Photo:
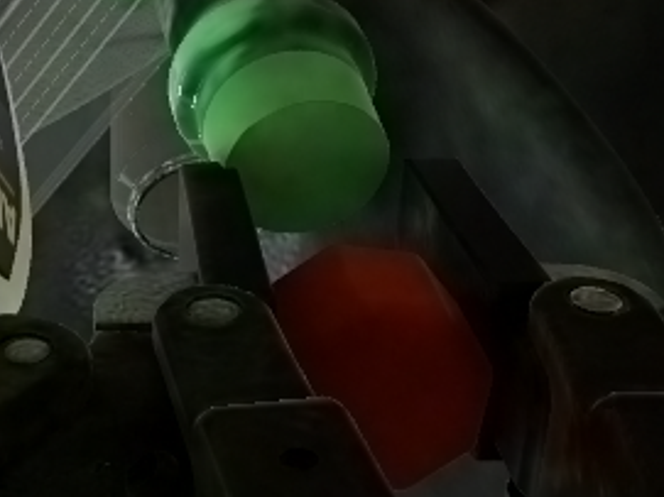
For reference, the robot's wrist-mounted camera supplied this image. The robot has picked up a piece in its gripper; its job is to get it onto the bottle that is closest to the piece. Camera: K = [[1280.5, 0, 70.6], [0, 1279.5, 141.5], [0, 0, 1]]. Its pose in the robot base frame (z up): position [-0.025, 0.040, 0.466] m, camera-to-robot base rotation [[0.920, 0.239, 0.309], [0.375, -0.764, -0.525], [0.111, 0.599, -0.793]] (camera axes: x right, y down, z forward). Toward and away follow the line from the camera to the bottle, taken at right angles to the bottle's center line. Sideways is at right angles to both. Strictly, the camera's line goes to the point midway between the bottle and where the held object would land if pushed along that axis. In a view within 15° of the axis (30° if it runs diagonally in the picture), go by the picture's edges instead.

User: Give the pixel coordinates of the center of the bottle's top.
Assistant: x=306, y=170

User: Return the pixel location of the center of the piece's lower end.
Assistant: x=355, y=337

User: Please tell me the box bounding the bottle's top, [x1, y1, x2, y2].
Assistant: [221, 99, 390, 235]

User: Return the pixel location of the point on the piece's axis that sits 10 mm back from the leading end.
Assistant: x=375, y=387

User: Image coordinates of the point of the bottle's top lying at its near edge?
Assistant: x=281, y=107

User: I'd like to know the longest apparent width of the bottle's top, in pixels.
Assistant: 174 px

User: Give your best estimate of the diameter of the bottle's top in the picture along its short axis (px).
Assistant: 128 px

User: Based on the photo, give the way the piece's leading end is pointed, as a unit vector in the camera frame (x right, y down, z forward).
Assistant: [-0.01, -0.39, 0.92]

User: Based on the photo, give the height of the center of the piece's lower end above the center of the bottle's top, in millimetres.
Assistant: 25.7 mm

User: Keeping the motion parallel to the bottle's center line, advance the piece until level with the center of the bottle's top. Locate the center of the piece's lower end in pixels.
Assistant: x=298, y=194

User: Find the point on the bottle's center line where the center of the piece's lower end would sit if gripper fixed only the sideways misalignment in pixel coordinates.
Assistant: x=365, y=311

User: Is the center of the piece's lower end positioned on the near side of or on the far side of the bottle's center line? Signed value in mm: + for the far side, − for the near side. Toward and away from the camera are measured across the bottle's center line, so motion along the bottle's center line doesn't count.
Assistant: +3.4

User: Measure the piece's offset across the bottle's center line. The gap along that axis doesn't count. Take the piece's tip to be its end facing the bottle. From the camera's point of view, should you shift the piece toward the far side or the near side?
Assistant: The near side

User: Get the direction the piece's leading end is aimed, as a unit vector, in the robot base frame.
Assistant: [0.18, -0.19, -0.97]

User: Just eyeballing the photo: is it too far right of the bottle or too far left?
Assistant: It's too far left.

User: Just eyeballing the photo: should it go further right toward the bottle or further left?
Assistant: It should go further right.

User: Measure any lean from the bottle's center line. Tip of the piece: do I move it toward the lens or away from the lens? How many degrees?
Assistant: Toward the lens, 15°

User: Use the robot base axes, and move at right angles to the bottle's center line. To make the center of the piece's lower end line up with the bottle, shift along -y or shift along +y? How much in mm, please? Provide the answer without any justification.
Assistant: +y, 3.9 mm
